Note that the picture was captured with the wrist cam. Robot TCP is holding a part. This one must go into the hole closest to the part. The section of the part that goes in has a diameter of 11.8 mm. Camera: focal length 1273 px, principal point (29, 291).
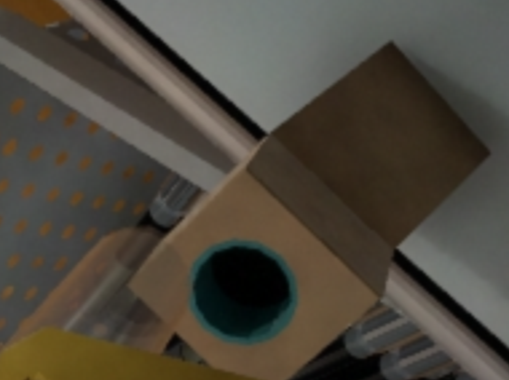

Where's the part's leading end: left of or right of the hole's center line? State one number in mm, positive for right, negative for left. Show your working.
Leading end at (142, 275), hole at (241, 292)
Gap along the axis ≈ 31.9 mm
Pushed straight in, it lands at (203, 195)
Its miss has a component of 43.6 px left
Scale that way ≈ 7.79 px/mm
Offset = 43.6 / 7.79 = 5.6 mm
Answer: -5.6
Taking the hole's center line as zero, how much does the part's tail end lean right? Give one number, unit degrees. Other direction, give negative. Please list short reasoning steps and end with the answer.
Leading end at (142, 275)
10 mm back along its center line: (118, 307)
If it were straight, that would be at (117, 307)
The difference has a component of 0.5 px right
At about 9.98 px/mm, that's 0.5 / 9.98 = 0.1 mm
Its tail end leans asin(0.1 / 10) = 1° that way, so its leading end points left
Answer: 1
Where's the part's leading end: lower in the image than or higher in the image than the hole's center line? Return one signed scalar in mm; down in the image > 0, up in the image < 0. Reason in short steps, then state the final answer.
Leading end at (142, 275), hole at (241, 292)
Gap along the axis ≈ 31.9 mm
Pushed straight in, it lands at (203, 195)
Its miss has a component of 92.8 px up in the image
Scale that way ≈ 7.43 px/mm
Offset = 92.8 / 7.43 = 12.5 mm
Answer: -12.5
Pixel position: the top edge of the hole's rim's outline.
(244, 245)
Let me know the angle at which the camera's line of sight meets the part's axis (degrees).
23°
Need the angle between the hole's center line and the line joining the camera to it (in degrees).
22°
